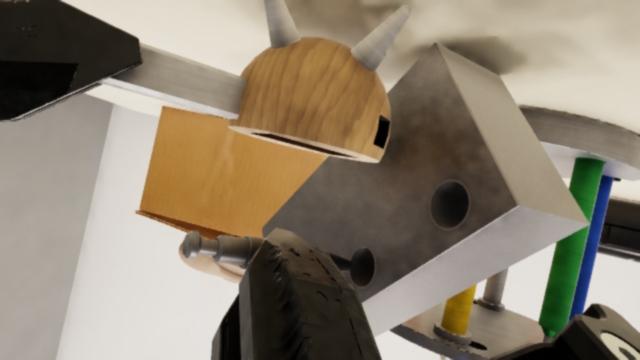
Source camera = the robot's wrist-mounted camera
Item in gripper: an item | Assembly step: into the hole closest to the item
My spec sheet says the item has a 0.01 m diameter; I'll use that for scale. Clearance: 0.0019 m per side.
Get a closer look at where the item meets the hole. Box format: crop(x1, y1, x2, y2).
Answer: crop(310, 210, 410, 310)
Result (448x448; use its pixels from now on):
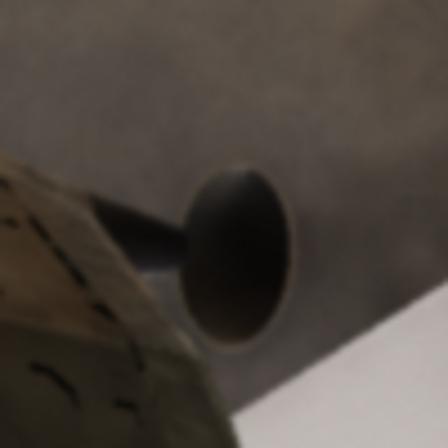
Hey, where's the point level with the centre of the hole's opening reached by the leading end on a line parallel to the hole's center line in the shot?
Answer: x=228, y=255
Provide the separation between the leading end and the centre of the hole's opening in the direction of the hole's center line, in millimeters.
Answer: 5.4
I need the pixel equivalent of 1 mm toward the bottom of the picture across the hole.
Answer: 12.9
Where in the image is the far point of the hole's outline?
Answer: x=178, y=249
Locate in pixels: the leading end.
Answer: x=175, y=249
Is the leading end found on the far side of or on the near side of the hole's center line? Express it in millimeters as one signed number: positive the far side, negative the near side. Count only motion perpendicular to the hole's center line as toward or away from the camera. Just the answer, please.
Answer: +0.5
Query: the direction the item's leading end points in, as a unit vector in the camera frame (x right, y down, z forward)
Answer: [0.84, 0.21, 0.50]
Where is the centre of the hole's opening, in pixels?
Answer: x=232, y=254
